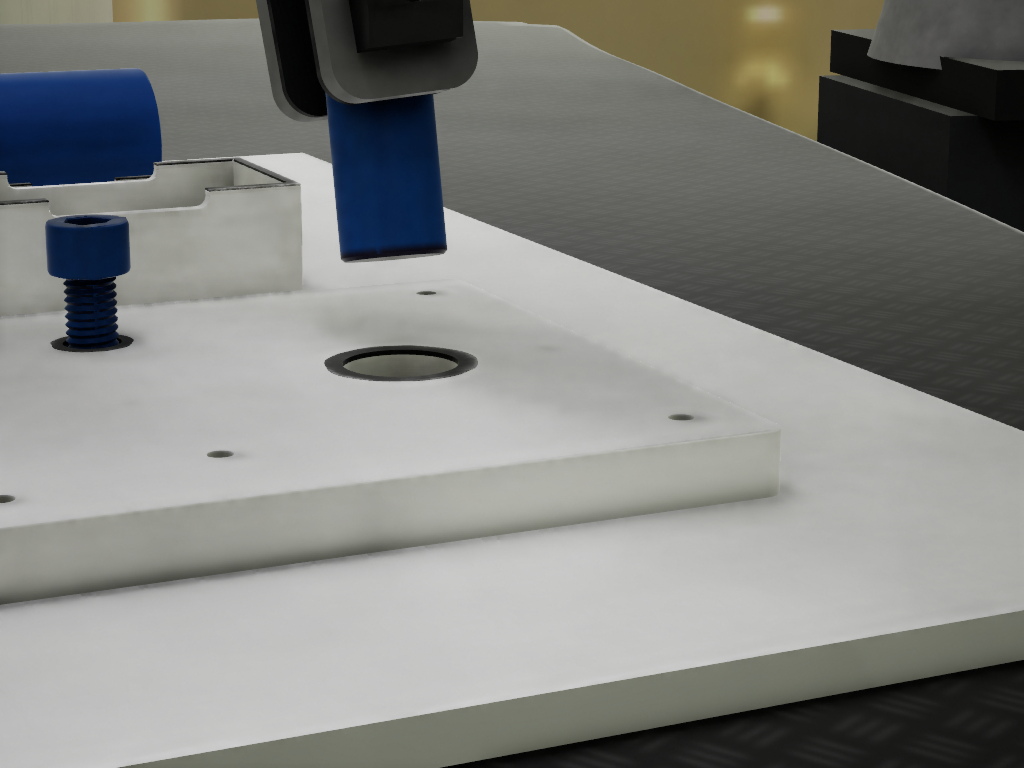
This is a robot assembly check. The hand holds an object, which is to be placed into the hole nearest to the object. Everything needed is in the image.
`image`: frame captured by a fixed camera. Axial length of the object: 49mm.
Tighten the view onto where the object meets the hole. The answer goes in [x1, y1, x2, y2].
[240, 100, 620, 480]
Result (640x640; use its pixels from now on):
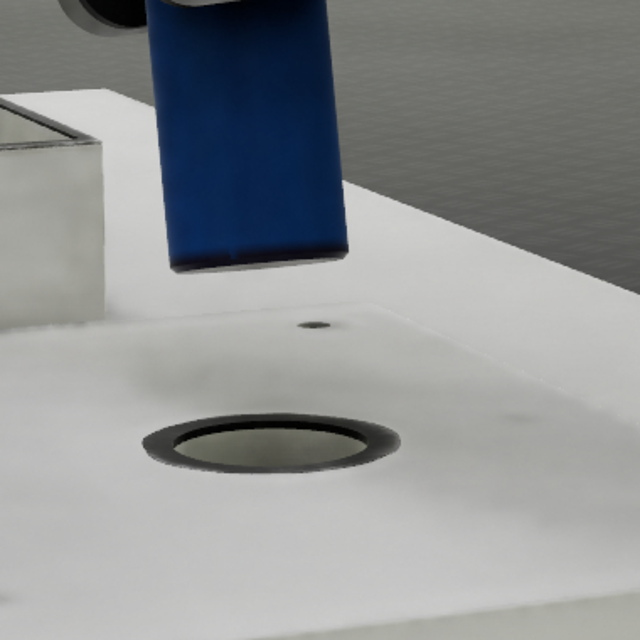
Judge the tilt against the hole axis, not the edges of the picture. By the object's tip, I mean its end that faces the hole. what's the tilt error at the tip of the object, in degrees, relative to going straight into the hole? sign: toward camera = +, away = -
+13°
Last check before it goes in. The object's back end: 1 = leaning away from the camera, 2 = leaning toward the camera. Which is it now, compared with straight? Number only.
1
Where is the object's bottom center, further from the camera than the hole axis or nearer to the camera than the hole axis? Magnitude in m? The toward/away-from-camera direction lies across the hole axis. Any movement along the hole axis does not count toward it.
Further, 0.002 m
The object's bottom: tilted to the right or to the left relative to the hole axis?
Right
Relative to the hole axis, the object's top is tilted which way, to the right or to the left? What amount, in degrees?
Left, 4 deg
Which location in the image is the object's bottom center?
(260, 266)
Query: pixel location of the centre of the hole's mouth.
(270, 442)
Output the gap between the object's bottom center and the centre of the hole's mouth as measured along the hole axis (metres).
0.015 m
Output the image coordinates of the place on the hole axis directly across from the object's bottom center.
(268, 270)
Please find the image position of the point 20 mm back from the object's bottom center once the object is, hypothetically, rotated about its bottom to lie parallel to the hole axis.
(257, 35)
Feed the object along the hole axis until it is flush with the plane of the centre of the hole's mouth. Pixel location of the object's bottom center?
(262, 437)
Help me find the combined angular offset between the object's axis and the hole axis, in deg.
14 deg
